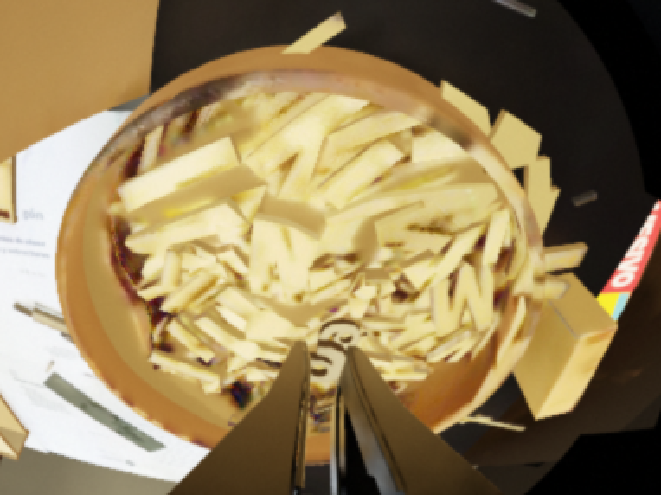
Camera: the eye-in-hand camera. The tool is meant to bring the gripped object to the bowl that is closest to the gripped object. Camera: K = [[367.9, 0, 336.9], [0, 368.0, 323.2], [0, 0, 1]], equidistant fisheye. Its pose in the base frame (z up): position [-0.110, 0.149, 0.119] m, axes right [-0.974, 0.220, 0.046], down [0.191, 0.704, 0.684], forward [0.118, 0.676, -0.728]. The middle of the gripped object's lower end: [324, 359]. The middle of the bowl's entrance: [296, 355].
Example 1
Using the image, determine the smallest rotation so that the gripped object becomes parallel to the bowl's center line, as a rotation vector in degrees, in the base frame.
[0, -1, 0]

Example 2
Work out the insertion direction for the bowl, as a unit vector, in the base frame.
[0.00, 0.00, -1.00]

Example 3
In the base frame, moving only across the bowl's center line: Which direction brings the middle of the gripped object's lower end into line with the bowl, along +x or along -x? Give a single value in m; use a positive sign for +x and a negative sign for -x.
0.008

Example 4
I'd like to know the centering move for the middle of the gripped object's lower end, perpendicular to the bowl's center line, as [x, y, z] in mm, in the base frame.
[7.8, -2.8, 0.0]

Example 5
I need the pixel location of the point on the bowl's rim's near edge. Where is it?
[294, 90]

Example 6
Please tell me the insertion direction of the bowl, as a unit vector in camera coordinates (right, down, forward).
[-0.05, -0.68, 0.73]

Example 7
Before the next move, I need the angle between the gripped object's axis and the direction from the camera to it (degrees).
49°

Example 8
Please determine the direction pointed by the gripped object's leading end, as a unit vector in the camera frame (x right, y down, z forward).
[-0.02, -0.69, 0.72]

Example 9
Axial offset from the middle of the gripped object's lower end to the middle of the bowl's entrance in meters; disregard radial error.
0.001 m

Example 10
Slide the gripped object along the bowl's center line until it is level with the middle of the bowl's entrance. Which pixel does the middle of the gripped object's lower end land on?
[324, 356]
